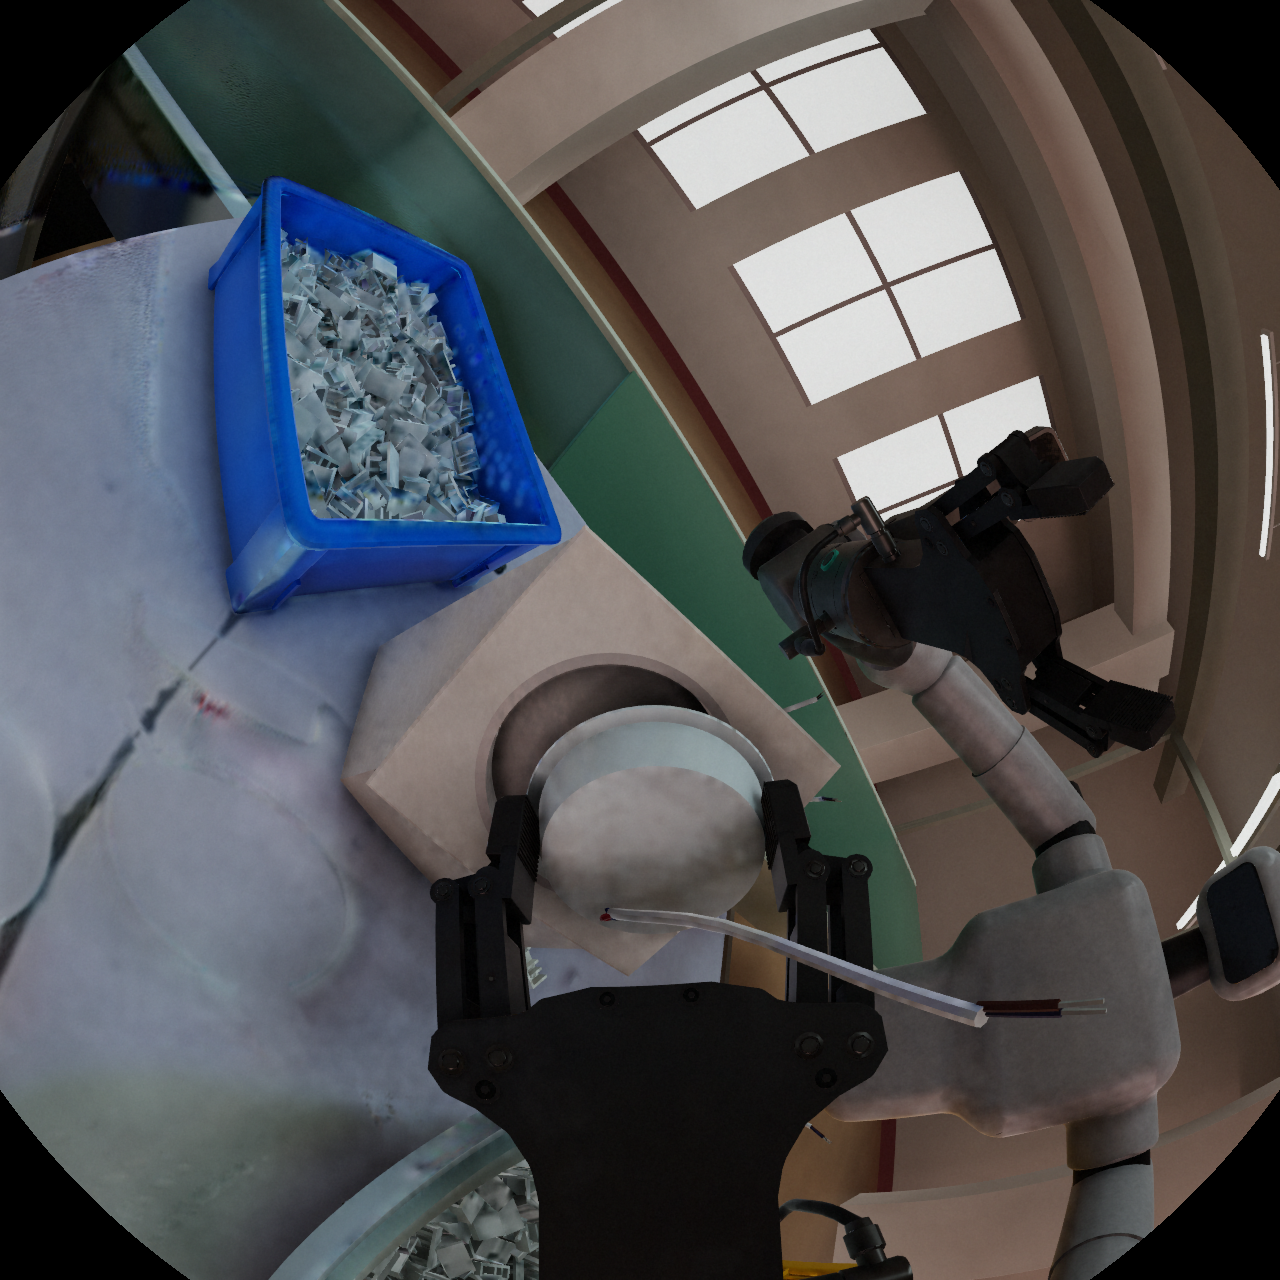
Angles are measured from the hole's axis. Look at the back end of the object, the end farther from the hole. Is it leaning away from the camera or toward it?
Away
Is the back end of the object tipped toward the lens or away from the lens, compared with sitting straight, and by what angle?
Away from the lens, 11°
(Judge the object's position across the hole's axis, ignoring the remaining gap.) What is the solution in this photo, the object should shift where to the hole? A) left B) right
A
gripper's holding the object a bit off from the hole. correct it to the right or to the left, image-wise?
to the left
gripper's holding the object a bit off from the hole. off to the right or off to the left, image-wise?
to the right
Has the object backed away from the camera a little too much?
Yes
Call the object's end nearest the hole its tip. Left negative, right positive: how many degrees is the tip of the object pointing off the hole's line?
8°
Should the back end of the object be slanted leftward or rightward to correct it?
It should be slanted rightward.
